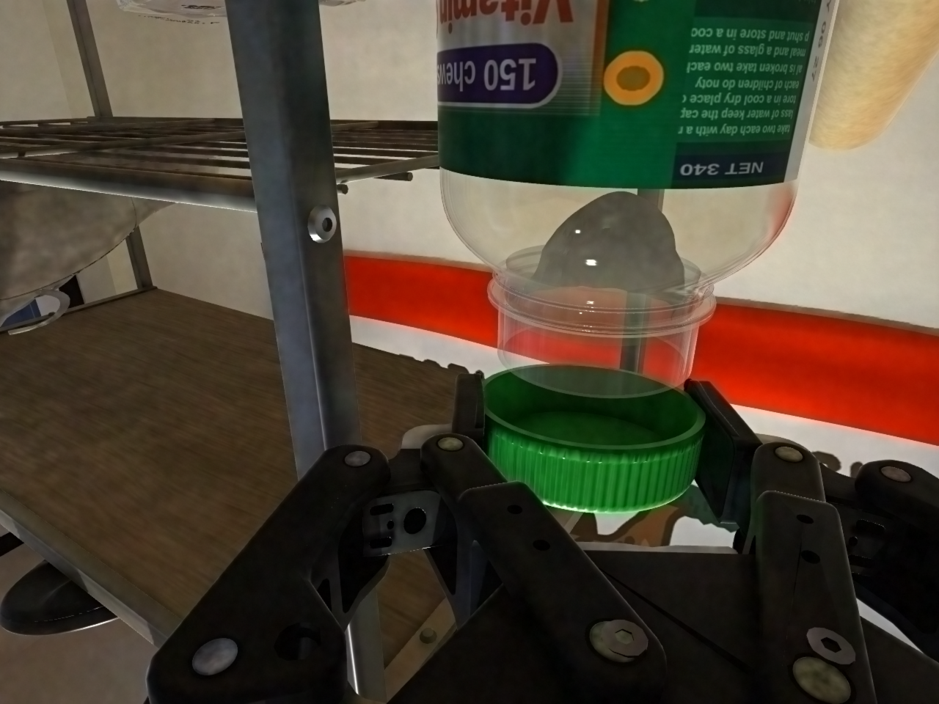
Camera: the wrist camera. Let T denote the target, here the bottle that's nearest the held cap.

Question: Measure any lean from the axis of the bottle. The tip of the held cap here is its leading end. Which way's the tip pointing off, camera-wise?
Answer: Away from the camera.

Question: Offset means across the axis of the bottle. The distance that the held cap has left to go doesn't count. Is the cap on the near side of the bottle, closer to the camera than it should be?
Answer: Yes

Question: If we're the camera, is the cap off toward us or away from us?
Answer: toward us
